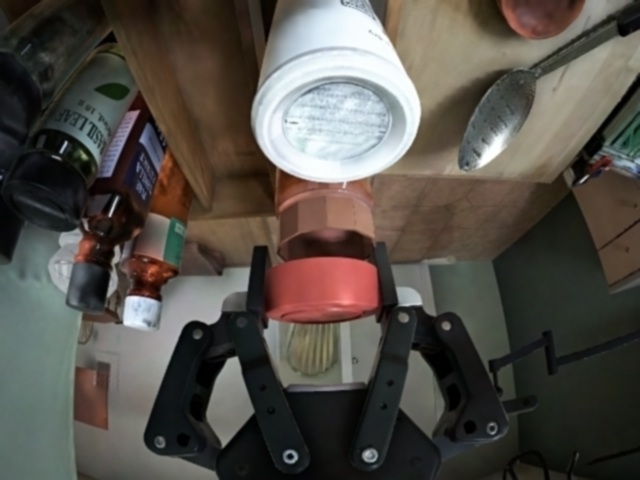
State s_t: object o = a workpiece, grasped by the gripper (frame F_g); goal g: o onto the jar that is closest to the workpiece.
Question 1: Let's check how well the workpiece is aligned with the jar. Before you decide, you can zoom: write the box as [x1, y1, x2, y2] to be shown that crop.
[190, 150, 400, 360]
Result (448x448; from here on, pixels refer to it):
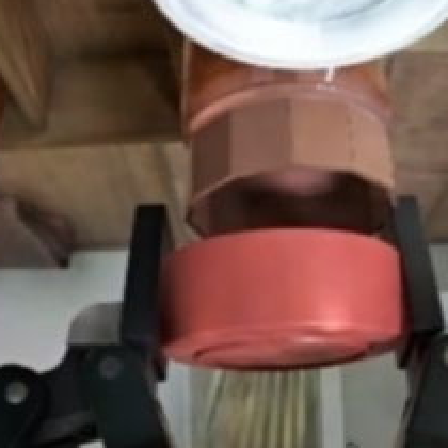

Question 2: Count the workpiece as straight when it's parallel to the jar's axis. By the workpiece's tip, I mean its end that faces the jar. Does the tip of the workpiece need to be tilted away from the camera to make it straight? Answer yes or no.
yes

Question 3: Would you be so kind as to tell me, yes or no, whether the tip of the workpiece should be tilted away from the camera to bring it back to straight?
Yes

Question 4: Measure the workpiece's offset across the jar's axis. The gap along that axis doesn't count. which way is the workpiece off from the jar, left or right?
left

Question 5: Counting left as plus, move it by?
-3.7 mm

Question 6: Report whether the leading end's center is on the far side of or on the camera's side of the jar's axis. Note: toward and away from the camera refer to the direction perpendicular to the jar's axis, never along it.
Far side

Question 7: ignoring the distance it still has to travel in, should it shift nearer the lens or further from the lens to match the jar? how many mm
nearer the lens, 4.6 mm

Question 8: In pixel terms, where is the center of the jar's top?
(292, 216)

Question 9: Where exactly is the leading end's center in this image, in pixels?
(279, 270)

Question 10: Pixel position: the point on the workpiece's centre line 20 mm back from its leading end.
(283, 356)

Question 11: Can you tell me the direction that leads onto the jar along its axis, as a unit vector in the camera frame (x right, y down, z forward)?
[-0.05, -0.90, 0.44]

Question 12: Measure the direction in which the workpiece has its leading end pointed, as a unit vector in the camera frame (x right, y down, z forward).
[-0.04, -0.91, 0.41]

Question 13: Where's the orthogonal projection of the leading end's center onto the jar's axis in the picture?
(295, 263)

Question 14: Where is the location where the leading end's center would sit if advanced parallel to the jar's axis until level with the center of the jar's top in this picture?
(276, 225)

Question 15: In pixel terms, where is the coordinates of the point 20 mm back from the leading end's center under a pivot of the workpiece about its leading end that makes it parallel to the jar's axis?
(283, 355)
